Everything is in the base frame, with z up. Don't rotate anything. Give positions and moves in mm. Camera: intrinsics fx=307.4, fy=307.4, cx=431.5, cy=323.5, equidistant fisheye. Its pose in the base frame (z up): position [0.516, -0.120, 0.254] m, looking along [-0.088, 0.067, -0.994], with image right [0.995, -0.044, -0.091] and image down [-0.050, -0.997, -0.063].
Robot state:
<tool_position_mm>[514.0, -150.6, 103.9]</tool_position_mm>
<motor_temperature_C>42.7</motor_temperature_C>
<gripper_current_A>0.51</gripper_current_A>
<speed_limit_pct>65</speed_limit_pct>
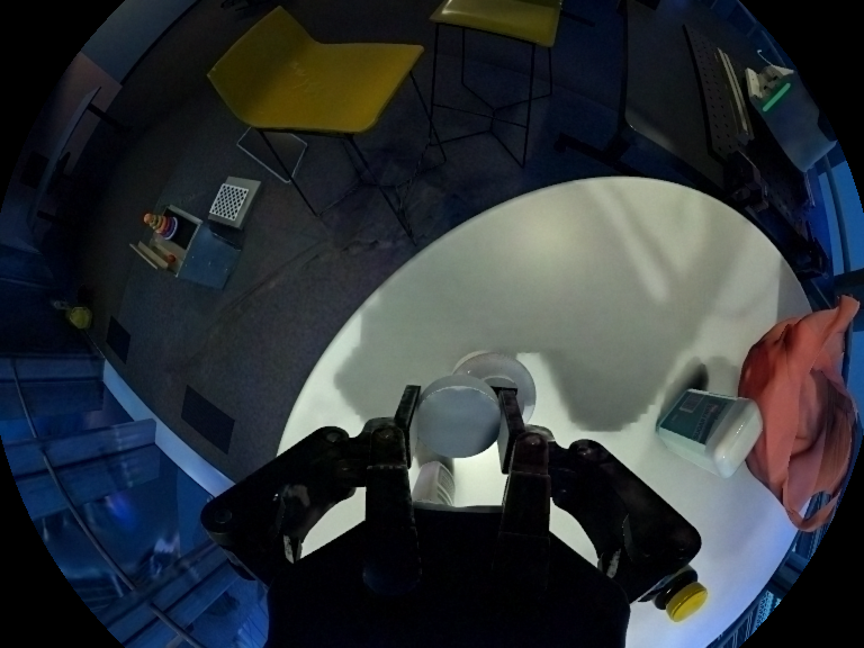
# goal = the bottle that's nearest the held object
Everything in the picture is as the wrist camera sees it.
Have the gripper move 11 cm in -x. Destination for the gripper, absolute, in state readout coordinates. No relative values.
[404.0, -150.6, 103.9]

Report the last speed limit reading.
65%

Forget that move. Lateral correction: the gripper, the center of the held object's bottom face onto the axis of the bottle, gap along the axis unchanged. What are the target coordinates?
[533.5, -152.2, 103.9]
